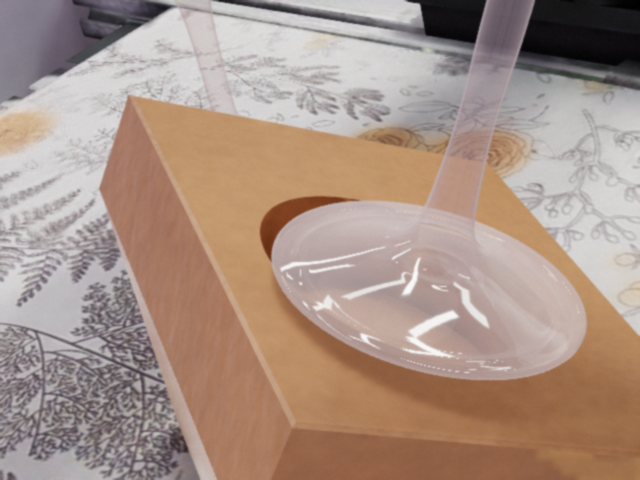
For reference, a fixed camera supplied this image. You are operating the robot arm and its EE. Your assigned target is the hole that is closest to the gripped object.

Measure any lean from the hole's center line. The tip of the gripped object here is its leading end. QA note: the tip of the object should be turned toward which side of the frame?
Left

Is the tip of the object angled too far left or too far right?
Too far right

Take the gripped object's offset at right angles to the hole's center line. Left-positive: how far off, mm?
-5.2 mm

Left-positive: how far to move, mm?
5.2 mm

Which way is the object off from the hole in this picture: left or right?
right

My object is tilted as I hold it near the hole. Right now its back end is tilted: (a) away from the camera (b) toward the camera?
b

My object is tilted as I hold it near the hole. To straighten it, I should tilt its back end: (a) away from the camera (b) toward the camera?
a

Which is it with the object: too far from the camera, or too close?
Too close to the camera, 19.4 mm.
